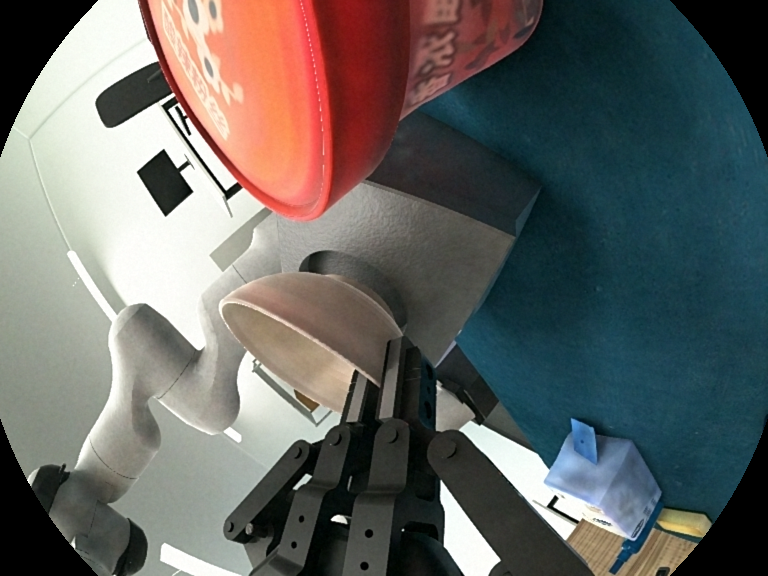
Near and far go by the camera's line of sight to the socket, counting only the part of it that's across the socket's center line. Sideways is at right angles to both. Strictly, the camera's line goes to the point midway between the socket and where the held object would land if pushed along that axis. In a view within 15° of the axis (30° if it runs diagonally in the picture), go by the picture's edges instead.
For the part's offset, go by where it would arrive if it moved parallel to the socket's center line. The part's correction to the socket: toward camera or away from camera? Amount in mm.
Away from camera, 5.1 mm.
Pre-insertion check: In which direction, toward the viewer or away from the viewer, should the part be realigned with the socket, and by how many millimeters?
Away from the viewer, 5.1 mm
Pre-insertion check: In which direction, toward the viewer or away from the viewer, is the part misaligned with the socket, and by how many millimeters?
Toward the viewer, 5.1 mm
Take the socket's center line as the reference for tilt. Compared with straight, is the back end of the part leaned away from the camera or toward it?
Away from the camera
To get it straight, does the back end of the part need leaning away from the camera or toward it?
Toward the camera
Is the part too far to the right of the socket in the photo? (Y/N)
Y
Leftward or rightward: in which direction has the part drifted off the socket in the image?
Rightward
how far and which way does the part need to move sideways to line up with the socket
4.0 mm left
